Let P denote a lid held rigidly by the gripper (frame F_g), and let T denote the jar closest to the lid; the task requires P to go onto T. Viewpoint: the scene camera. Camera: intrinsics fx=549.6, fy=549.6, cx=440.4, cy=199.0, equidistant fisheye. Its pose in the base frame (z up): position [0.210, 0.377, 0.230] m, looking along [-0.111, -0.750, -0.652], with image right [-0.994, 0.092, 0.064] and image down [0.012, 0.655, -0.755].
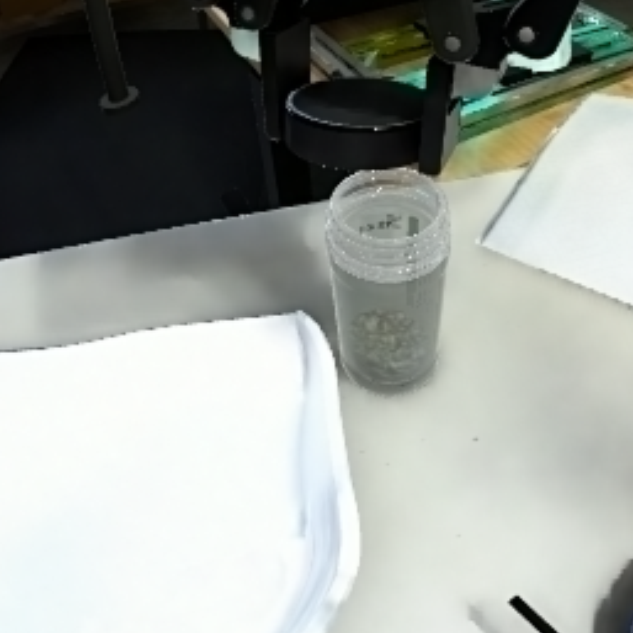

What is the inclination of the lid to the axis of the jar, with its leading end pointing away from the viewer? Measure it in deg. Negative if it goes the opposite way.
-11
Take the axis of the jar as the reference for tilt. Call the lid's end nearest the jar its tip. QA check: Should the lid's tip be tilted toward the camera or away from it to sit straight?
The tip should be tilted 11° away from the camera.
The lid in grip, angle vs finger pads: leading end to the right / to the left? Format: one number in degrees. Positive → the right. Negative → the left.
2
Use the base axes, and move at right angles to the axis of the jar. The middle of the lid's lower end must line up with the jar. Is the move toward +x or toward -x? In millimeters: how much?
9 mm -x
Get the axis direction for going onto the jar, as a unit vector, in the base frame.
[0.00, 0.00, -1.00]
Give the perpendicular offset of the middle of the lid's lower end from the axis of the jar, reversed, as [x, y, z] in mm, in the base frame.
[-8.9, 0.0, 0.0]
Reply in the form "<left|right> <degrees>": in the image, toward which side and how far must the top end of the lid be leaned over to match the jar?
left 3
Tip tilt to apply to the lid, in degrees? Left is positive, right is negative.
-3°
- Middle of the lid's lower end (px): [361, 136]
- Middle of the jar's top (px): [388, 201]
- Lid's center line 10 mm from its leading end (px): [362, 108]
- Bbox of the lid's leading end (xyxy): [285, 109, 437, 171]
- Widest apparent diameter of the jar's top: 119 px
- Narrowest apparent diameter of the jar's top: 79 px
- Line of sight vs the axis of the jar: 49°
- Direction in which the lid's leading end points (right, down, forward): [-0.09, 0.87, 0.49]
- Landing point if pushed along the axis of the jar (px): [363, 201]
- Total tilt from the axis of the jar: 11°
